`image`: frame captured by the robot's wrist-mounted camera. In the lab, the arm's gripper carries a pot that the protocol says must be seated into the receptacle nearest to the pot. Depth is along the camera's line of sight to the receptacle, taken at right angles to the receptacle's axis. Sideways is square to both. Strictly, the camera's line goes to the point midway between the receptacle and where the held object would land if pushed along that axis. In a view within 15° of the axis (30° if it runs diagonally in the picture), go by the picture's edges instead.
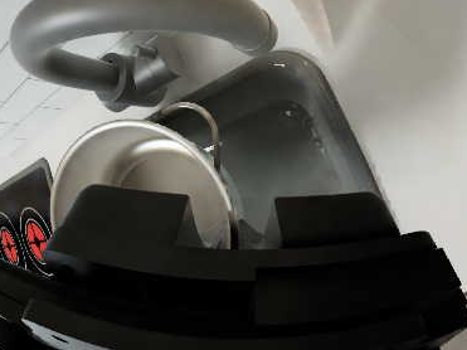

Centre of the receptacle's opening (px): (199, 224)
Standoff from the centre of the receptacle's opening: 17 mm
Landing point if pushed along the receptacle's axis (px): (179, 209)

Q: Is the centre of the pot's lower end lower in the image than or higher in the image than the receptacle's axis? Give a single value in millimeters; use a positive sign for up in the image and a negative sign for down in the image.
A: 17

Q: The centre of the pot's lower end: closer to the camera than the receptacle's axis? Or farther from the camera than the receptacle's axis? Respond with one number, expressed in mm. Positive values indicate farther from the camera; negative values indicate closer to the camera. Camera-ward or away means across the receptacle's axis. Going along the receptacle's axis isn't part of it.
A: 9

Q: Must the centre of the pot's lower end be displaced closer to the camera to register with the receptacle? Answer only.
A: Yes

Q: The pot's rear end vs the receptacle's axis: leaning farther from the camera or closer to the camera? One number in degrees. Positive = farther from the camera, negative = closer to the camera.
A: -13

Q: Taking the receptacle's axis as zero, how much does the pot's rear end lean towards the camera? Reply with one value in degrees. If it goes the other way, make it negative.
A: 13

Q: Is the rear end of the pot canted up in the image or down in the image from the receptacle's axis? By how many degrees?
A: 1 degree up
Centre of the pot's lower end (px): (166, 214)
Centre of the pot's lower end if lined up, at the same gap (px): (187, 231)
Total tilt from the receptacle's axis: 13 degrees
